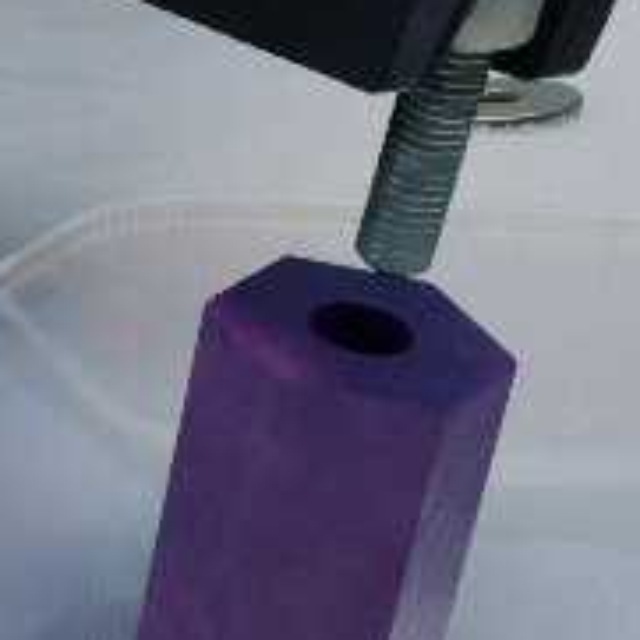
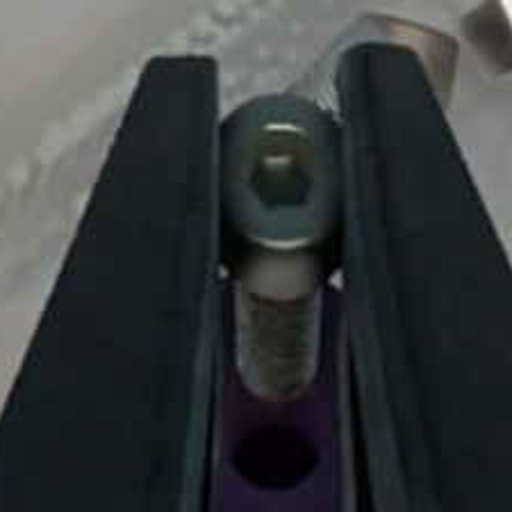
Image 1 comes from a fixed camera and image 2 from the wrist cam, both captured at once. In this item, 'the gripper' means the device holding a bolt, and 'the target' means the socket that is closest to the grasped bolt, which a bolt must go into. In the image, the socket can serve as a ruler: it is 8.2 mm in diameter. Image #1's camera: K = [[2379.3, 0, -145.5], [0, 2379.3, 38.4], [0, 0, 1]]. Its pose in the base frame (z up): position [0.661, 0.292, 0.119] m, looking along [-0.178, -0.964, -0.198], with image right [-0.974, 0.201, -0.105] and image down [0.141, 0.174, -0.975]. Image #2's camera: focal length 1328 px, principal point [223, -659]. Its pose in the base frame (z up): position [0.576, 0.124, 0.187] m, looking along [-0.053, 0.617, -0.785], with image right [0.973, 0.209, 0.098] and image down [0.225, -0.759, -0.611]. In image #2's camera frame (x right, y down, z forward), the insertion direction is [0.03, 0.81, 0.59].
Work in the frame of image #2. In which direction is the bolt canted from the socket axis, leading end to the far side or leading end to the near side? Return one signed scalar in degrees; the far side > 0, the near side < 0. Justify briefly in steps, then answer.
If it were straight, the bolt would be seen about 16° from end-on
It's seen about 21° from end-on
Its rear end leans 21 - 16 = 5° to the far side, so its leading end points to the near side
So: -5
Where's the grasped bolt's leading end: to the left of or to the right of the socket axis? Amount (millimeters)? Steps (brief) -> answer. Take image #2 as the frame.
Leading end at [276, 358], socket at [273, 421]
Gap along the axis ≈ 7.1 mm
Pushed straight in, it lands at [277, 390]
Its miss has a component of 4.5 px right
Scale that way ≈ 12.91 px/mm
Offset = 4.5 / 12.91 = 0.3 mm
So: Right, 0.3 mm
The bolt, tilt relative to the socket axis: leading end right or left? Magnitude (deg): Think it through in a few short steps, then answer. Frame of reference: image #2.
Leading end at [276, 358]
20 mm back along its center line: [279, 222]
If it were straight, that would be at [274, 250]
The difference has a component of 5.6 px right
At about 15.05 px/mm, that's 5.6 / 15.05 = 0.4 mm
Its rear end leans asin(0.4 / 20) = 1° that way, so its leading end points left
So: Left, 1°
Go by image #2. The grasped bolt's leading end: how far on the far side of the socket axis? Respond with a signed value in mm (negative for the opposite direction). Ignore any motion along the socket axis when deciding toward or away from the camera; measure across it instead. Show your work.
Image #2: leading end at [276, 358], socket at [273, 421]
Image #1: leading end at [390, 260], socket at [361, 328]
Let g be the gap along the axis, d the offset away from image #2's camera, and s the offset to the right in image #2
s ≈ 0.3 mm
In image #2 it looks 3.7 mm out along the axis: 0.25 g + 0.97 d - 0.01 s = 3.7
In image #1 it looks 5.6 mm out along the axis: 0.89 g - 0.35 d - 0.3 s = 5.6
Solving: g = 7.2 mm, d = 2.0 mm
So: 2.0
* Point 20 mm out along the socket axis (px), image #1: [416, 97]
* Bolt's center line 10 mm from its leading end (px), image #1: [423, 148]
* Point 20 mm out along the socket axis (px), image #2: [271, 325]
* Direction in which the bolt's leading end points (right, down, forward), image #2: [0.01, 0.85, 0.52]
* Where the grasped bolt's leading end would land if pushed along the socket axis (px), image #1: [371, 341]
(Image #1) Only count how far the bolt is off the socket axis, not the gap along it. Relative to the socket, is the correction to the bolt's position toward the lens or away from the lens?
Away from the lens
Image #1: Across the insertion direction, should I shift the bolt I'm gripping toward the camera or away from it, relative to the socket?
I should shift it away from the camera.
